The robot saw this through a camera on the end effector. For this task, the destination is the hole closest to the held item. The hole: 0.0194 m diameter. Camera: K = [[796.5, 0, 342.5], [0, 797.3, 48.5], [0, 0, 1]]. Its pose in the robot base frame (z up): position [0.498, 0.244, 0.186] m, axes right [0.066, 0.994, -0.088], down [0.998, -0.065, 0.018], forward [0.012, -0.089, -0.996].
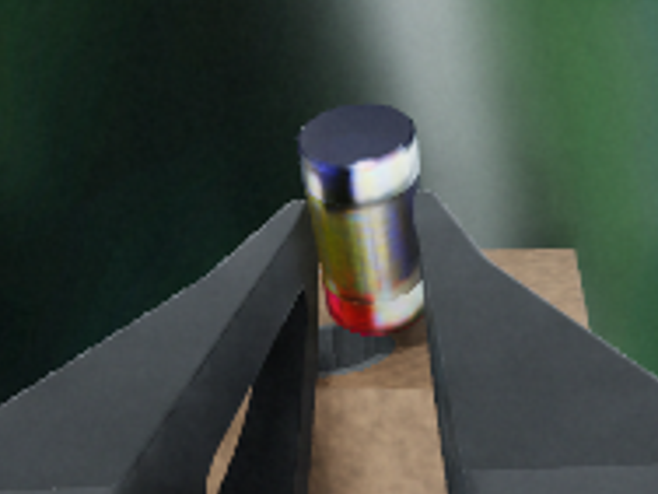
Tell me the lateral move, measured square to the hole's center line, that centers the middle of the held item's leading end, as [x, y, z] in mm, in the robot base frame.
[0.2, -9.8, 1.3]

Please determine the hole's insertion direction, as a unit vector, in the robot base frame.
[1.00, 0.02, 0.00]

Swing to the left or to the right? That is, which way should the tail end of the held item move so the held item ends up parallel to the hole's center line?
right

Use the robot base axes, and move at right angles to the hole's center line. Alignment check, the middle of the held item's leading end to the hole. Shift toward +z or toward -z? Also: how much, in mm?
1 mm +z

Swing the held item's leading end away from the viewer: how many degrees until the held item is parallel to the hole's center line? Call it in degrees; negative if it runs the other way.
-24.6

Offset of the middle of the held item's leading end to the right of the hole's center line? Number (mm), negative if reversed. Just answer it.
10

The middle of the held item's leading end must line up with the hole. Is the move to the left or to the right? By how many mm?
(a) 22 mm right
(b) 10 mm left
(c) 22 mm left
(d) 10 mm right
b

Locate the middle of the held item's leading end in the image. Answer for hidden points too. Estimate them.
[379, 297]

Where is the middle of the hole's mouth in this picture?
[326, 348]

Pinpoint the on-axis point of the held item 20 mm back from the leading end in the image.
[365, 203]

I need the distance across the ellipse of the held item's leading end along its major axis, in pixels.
108

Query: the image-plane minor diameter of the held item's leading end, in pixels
76

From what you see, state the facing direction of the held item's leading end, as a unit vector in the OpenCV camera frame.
[0.13, 0.90, 0.43]

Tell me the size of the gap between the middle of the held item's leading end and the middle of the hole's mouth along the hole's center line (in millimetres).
8

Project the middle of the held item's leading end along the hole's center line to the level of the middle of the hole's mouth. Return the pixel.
[383, 342]

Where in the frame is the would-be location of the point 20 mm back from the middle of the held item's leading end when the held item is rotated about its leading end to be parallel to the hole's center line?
[369, 183]
